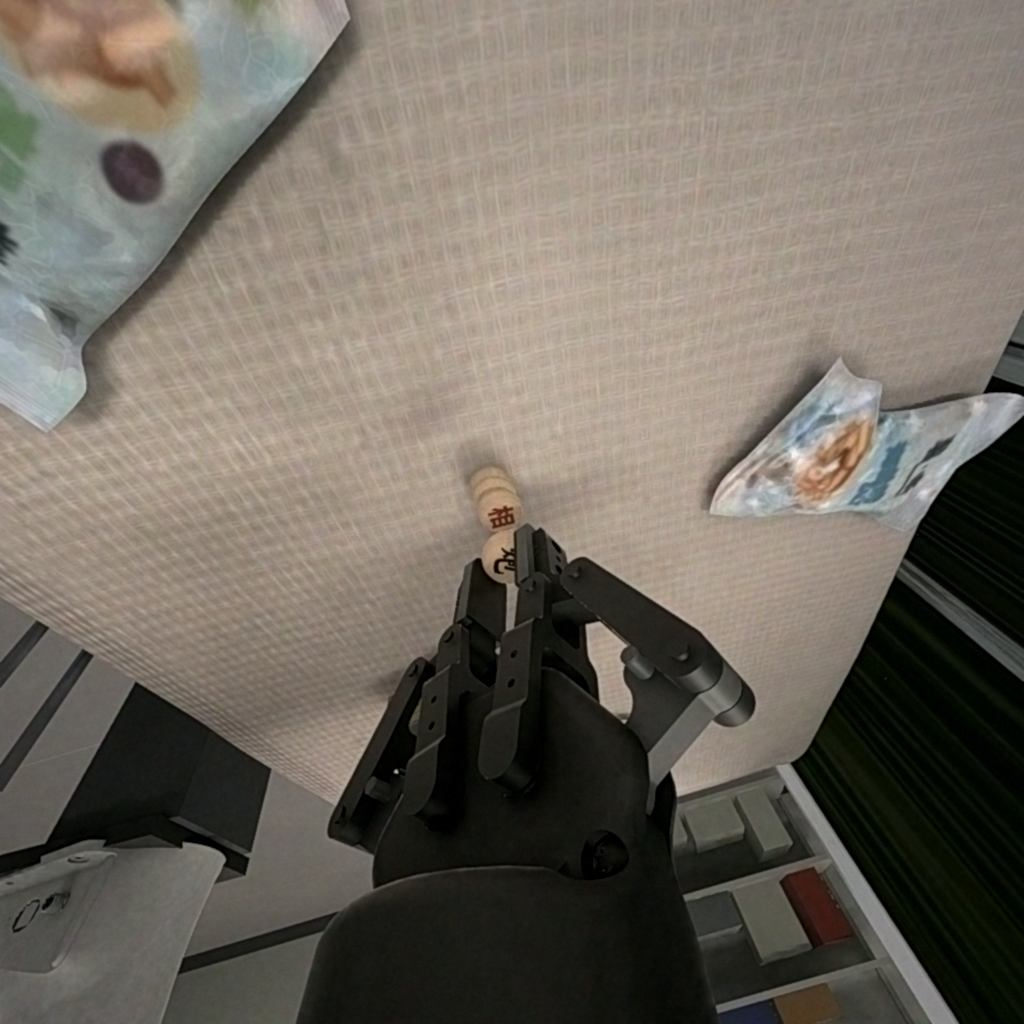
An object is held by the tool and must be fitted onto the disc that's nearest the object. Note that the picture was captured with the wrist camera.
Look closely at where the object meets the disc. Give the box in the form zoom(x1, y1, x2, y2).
zoom(440, 450, 590, 600)
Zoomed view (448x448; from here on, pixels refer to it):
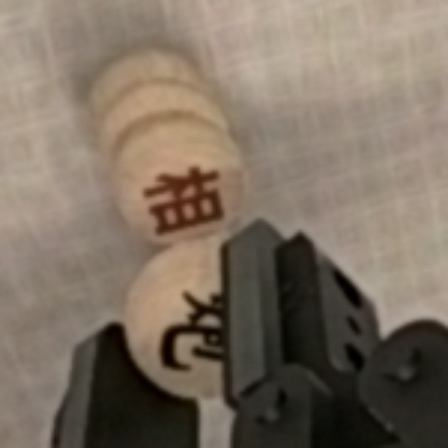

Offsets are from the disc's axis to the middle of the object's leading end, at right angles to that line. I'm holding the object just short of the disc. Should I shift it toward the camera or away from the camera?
I should shift it away from the camera.

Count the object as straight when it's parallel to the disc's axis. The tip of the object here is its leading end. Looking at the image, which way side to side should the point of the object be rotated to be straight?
Left

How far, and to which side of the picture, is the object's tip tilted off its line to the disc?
12° to the right

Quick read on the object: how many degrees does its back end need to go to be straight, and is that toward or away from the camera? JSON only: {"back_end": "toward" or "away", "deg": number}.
{"back_end": "away", "deg": 13}
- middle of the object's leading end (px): (209, 300)
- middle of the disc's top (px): (184, 198)
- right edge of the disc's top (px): (247, 182)
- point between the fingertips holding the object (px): (209, 346)
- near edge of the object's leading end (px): (196, 236)
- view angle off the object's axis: 33 degrees
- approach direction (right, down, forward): [-0.17, -0.60, 0.78]
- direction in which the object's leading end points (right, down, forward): [0.07, -0.47, 0.88]

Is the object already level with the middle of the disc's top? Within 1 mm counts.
no
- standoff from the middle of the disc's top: 34.6 mm
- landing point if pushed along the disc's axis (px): (175, 169)
